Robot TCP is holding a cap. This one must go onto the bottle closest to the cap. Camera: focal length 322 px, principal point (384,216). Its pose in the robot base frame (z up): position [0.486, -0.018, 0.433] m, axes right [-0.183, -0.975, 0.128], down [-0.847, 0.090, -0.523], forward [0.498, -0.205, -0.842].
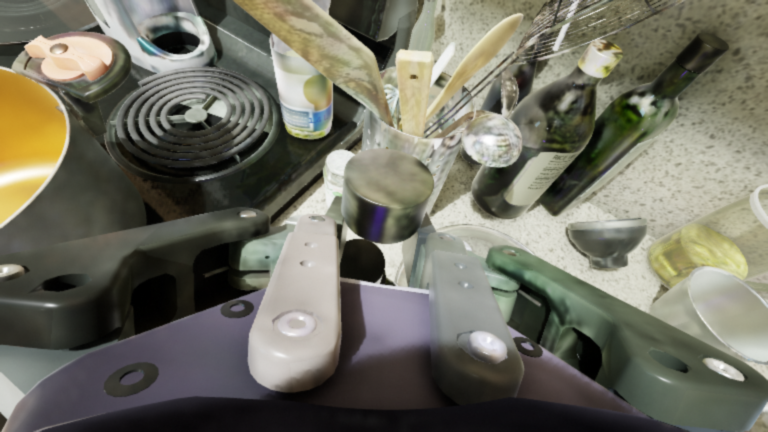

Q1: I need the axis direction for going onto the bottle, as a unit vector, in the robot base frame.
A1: [0.00, 0.00, -1.00]
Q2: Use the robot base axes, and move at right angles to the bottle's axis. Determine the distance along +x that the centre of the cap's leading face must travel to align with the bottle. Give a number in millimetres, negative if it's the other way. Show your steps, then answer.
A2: Move right ≈ -5.4 mm, along [-0.33, -0.95, 0.00]
Move to the far side ≈ -4.4 mm, along [0.95, -0.33, 0.00]
x: -5.4 × -0.33 + -4.4 × 0.95 = -2.4 mm
=> -2.4
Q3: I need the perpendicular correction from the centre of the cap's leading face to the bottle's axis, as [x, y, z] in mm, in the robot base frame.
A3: [-2.4, 6.6, 0.0]
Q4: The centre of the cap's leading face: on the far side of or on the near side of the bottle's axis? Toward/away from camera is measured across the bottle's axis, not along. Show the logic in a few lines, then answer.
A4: Lower end at (381,213), bottle at (358,261)
Gap along the axis ≈ 36.7 mm
Pushed straight on, it lands at (372,255)
Its miss has a component of 8.8 px to the far side
Scale that way ≈ 1.98 px/mm
Offset = 8.8 / 1.98 = 4.4 mm
=> far side
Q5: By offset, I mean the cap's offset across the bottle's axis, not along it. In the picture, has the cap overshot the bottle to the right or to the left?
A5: It has overshot to the right.
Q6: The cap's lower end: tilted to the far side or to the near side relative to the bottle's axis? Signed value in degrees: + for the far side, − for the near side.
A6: -12
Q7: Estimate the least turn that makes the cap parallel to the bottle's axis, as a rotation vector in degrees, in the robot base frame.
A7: [-3, -11, 0]
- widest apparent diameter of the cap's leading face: 80 px
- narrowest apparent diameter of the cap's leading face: 57 px
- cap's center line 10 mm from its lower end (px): (385,194)
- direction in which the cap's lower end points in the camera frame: [-0.15, 0.68, 0.72]
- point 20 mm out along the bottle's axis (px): (362,242)
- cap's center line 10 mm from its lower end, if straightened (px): (385,198)
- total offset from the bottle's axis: 7.0 mm
